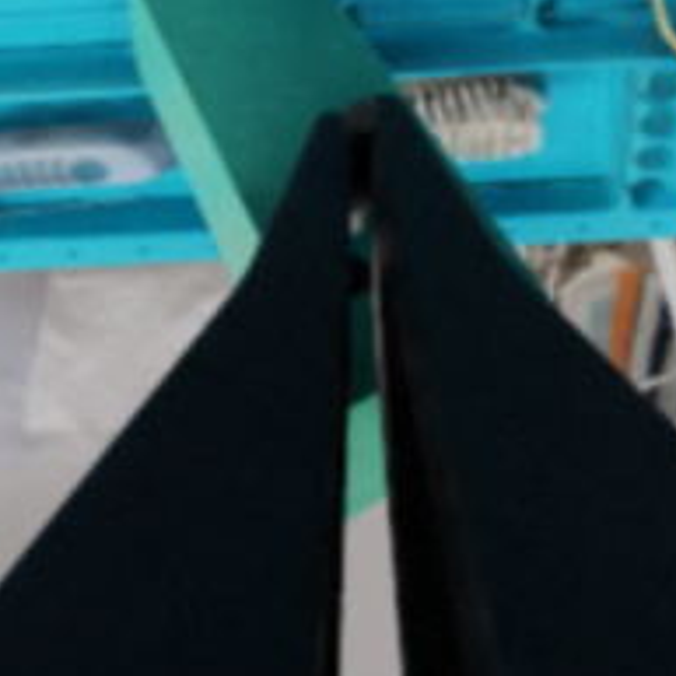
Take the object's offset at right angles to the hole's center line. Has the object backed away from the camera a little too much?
Yes

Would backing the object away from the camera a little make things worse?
Yes

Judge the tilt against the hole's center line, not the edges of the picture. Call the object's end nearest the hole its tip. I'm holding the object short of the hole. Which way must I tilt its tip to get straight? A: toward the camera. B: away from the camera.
A

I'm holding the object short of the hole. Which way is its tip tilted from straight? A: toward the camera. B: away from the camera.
B
